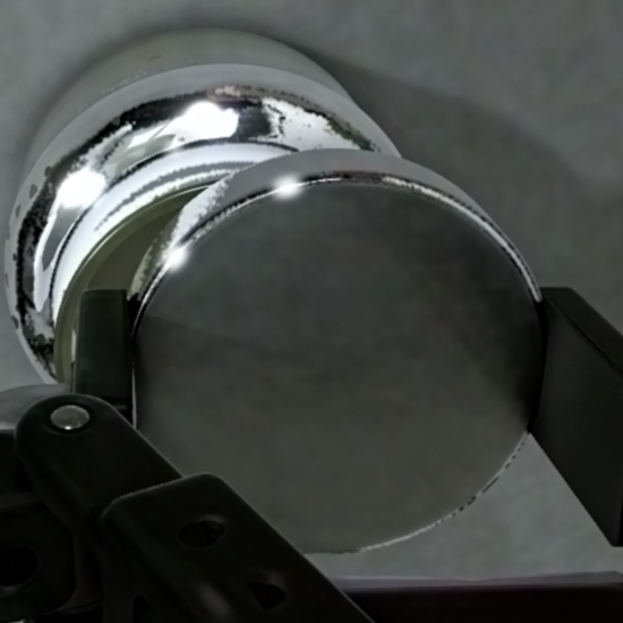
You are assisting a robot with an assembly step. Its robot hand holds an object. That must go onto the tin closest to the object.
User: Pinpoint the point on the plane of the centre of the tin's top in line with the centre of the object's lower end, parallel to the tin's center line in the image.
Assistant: (315, 321)
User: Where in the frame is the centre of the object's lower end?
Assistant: (323, 340)
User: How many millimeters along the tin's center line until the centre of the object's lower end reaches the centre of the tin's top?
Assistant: 6.0 mm
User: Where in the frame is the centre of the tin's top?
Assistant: (239, 351)
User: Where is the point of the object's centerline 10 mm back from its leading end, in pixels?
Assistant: (334, 371)
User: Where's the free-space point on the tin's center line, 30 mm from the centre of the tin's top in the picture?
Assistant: (269, 464)
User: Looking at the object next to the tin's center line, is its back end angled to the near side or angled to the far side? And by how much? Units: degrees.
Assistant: Near side, 4.4°
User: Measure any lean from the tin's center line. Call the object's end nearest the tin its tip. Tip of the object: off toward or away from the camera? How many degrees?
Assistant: Away, 4.4°
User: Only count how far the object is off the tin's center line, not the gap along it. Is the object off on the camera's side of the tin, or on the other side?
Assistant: the camera's side
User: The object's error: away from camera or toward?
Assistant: Toward the camera.
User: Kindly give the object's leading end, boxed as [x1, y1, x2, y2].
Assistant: [121, 148, 524, 510]
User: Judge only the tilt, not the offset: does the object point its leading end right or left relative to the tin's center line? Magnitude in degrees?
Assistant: Right, 1.3°
